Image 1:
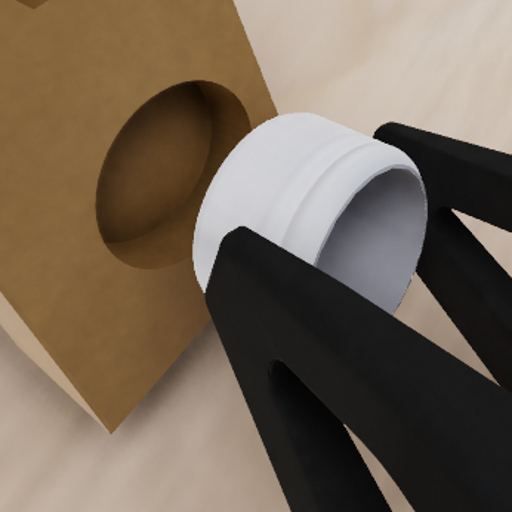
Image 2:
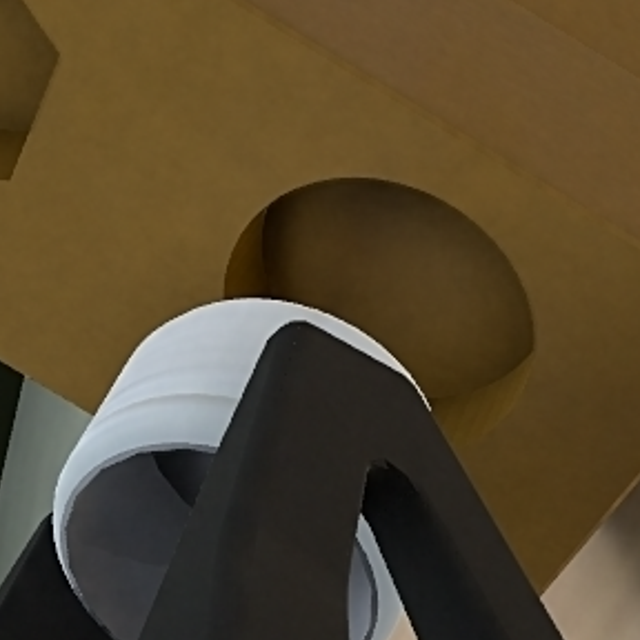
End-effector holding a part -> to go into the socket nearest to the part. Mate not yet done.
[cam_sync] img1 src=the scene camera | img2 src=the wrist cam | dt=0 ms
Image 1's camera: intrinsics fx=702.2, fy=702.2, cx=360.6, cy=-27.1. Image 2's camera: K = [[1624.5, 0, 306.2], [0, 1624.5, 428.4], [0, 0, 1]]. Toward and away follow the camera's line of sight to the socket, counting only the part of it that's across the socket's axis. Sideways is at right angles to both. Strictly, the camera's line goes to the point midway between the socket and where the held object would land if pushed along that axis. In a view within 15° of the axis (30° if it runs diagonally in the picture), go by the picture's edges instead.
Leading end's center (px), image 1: (266, 205)
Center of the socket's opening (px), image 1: (182, 173)
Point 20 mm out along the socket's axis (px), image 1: (256, 209)
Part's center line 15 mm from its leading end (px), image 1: (336, 243)
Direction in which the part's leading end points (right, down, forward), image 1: [-0.78, -0.18, 0.60]
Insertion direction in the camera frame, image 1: [-0.78, -0.13, 0.61]
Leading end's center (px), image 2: (284, 431)
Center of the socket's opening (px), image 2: (374, 325)
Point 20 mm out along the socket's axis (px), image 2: (319, 425)
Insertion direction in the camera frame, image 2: [0.31, -0.55, 0.78]
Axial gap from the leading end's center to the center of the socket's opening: 23.6 mm
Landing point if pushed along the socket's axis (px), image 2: (352, 312)
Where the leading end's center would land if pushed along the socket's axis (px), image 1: (176, 162)
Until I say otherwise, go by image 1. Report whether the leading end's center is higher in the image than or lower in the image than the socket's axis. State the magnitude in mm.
Higher, 1.3 mm
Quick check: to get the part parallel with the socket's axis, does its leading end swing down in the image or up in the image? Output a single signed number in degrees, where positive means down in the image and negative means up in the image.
2.2
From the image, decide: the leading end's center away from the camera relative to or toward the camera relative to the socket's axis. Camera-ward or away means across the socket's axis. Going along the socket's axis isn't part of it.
Toward
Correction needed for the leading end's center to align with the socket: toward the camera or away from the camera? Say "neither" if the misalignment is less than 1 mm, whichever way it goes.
Away
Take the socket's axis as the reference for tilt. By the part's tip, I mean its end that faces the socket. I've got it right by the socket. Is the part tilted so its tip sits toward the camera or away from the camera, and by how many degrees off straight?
Tip toward the camera, 2.5°
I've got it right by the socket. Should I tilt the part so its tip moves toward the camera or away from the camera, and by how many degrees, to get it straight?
Tip away from the camera, 2.5°
